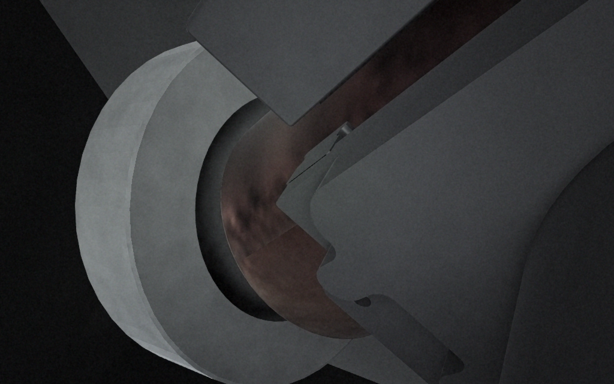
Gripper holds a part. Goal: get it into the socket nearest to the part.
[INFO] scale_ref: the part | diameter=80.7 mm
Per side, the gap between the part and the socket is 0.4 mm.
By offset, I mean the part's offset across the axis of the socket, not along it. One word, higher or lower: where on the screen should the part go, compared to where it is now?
higher
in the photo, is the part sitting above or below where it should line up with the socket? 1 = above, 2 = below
2
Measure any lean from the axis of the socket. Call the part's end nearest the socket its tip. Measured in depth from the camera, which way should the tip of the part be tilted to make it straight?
Toward the camera
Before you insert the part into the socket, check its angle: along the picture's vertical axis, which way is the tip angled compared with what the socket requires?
Down
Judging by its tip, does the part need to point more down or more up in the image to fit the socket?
up
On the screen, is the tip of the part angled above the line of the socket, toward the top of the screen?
No
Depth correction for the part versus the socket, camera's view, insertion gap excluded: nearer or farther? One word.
nearer
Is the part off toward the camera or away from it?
away
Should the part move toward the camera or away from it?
toward
